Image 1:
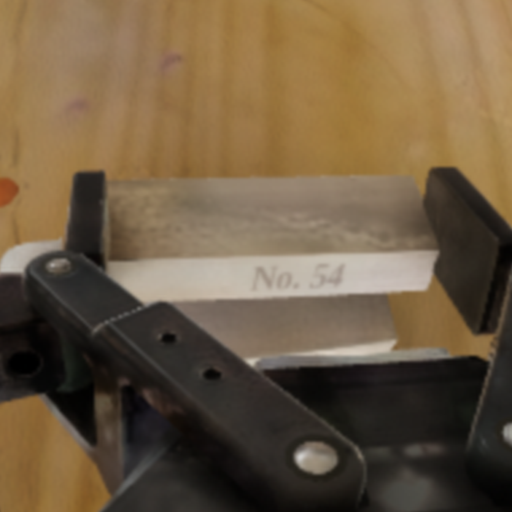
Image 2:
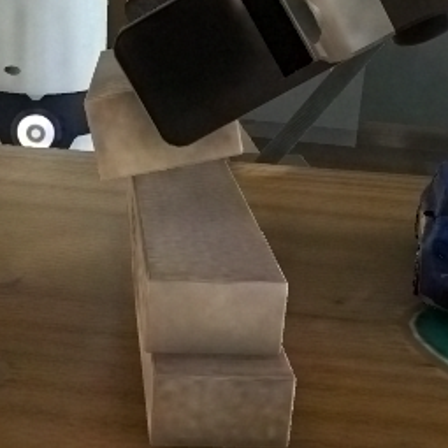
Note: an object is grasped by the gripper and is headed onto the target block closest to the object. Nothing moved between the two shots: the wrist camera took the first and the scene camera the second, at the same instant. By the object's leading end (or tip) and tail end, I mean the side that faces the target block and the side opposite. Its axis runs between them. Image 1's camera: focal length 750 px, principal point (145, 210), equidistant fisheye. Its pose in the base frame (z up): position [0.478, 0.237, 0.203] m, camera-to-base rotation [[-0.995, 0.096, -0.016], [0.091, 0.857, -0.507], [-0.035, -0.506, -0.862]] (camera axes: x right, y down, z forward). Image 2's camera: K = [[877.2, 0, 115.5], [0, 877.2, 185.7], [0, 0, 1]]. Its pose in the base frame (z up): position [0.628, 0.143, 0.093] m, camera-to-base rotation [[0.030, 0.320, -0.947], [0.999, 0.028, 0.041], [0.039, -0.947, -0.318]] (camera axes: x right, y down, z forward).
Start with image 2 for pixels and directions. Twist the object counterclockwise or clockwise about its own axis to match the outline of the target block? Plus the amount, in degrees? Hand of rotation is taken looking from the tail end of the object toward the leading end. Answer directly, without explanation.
Counterclockwise, 3°
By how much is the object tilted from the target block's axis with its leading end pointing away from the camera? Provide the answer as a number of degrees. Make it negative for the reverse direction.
-3
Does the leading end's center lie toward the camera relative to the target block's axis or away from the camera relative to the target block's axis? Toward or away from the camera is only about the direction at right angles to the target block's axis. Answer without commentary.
Away
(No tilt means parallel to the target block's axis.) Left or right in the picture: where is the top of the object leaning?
Left
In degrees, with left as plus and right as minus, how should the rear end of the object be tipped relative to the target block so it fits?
-14°
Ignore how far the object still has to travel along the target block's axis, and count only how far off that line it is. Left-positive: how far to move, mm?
-7 mm
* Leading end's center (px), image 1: (263, 257)
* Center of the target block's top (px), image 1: (246, 313)
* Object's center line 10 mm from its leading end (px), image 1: (269, 228)
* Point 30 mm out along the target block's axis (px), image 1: (257, 260)
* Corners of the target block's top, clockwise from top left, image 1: (91, 282), (378, 252), (400, 341), (97, 377)
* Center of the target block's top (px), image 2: (194, 207)
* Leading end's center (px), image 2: (164, 125)
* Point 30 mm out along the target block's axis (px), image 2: (204, 68)
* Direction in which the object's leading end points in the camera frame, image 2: [0.21, 0.95, 0.25]
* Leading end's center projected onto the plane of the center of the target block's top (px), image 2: (160, 200)
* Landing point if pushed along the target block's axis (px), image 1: (256, 286)
